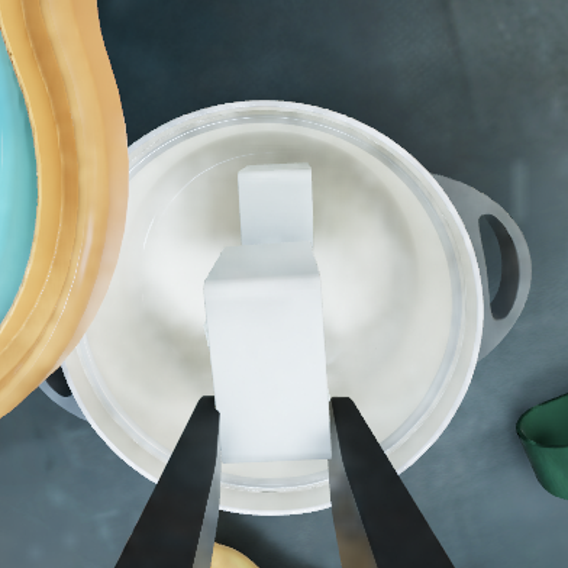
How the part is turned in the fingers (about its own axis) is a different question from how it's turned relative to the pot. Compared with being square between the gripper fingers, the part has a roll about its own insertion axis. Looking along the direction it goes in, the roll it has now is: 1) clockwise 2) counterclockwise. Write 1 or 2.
2
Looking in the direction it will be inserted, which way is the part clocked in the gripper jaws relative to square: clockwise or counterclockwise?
Counterclockwise
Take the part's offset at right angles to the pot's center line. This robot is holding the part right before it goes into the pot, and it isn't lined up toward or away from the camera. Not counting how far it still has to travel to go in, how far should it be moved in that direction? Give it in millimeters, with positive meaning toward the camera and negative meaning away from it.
-4.8 mm
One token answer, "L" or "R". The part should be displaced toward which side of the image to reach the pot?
L
